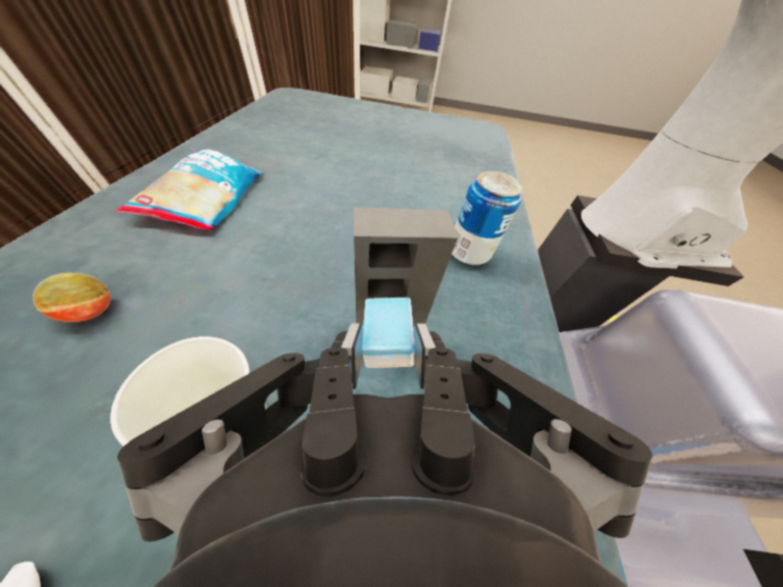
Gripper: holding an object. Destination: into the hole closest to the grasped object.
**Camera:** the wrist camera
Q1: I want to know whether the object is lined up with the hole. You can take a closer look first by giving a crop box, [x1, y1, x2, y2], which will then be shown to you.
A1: [320, 230, 480, 390]
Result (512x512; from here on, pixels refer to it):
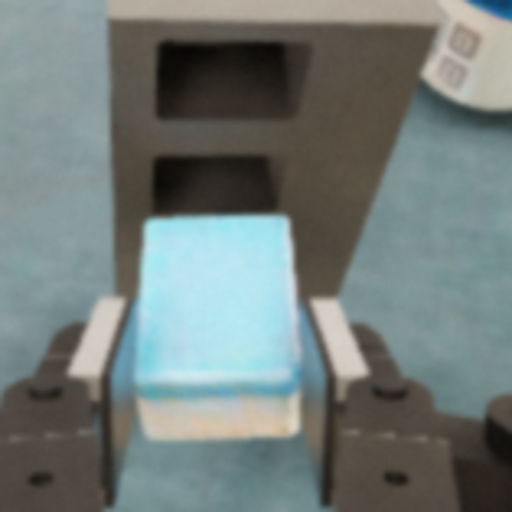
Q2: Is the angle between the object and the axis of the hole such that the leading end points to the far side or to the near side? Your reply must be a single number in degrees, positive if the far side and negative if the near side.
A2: 7
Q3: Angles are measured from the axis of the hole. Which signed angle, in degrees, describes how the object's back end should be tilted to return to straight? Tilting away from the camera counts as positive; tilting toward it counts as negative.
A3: +7°
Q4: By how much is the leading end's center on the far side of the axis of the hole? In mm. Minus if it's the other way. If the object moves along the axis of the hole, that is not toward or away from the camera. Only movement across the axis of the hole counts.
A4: -4
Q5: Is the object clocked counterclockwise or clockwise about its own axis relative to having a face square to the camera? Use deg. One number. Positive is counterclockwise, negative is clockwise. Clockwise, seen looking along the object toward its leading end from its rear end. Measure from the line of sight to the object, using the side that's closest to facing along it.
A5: 2
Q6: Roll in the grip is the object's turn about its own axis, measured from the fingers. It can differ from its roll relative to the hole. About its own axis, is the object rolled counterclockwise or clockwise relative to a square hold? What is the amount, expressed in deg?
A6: 3° counterclockwise
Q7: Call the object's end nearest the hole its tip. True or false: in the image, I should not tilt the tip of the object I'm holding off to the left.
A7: False
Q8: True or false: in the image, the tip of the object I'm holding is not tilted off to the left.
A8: True
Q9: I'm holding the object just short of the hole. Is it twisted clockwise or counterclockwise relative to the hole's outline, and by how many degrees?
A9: Counterclockwise, 7 degrees.
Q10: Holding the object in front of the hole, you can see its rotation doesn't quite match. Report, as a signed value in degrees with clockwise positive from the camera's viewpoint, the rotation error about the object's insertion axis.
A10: -7 degrees
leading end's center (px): (218, 247)
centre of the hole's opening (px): (217, 185)
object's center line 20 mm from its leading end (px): (218, 317)
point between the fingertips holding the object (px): (217, 359)
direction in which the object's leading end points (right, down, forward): [-0.01, -0.71, 0.71]
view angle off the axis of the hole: 51°
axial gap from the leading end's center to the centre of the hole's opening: 21 mm
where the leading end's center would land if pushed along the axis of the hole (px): (211, 175)
